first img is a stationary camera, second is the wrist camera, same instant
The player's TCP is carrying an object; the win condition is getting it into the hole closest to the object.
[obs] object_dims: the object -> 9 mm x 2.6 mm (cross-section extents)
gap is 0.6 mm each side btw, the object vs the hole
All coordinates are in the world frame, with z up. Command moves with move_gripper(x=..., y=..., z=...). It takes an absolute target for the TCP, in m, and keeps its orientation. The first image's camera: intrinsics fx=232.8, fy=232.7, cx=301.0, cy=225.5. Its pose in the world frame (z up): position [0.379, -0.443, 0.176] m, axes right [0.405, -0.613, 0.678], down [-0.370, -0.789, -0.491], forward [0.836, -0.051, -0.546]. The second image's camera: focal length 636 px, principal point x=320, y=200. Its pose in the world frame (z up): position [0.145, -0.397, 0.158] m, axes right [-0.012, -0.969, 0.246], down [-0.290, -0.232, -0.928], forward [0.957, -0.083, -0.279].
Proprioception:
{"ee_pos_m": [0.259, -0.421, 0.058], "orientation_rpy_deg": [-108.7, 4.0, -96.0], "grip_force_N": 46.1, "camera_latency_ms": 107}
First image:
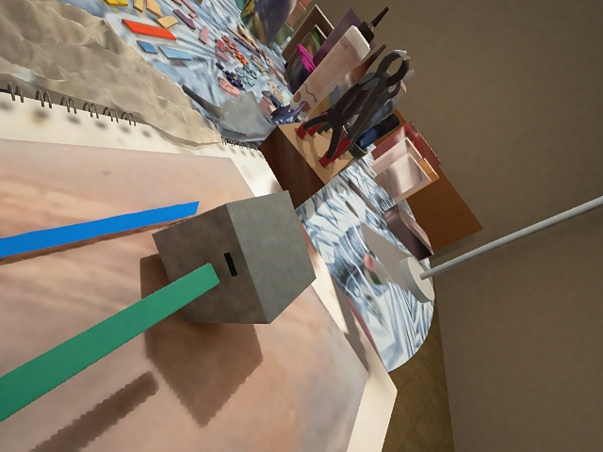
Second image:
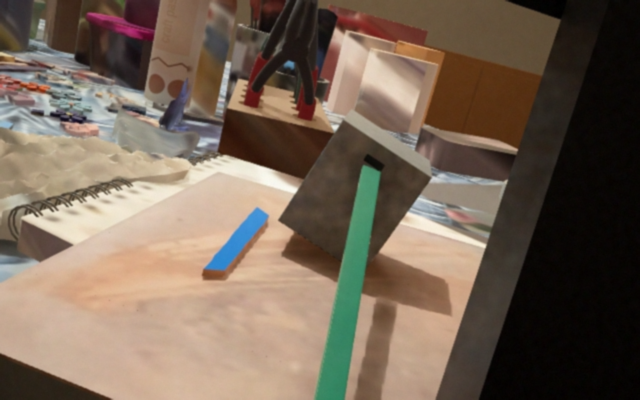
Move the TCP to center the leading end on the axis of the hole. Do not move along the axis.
move_gripper(x=0.259, y=-0.421, z=0.060)
